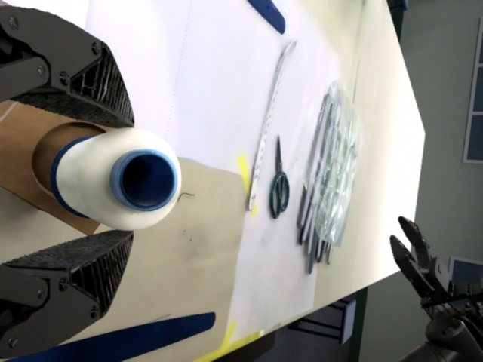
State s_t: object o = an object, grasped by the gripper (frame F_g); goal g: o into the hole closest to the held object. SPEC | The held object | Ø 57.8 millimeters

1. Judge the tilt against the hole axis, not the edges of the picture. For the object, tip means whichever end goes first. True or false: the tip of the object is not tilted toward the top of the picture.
True

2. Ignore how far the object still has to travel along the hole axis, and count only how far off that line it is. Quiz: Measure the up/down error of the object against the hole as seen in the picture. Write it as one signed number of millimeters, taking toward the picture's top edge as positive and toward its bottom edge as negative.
-6 mm

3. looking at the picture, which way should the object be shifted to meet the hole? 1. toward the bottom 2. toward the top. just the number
2

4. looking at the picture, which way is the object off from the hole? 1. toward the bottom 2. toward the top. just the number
1

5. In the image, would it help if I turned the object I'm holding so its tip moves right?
Yes

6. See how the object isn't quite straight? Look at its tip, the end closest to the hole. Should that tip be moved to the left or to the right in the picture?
Right

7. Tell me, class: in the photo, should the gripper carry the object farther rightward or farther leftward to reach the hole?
It should carry it farther leftward.

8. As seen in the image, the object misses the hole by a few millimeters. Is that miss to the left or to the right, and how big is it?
To the right, 7 mm

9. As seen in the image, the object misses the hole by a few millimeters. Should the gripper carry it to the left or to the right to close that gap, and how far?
To the left, 7 mm
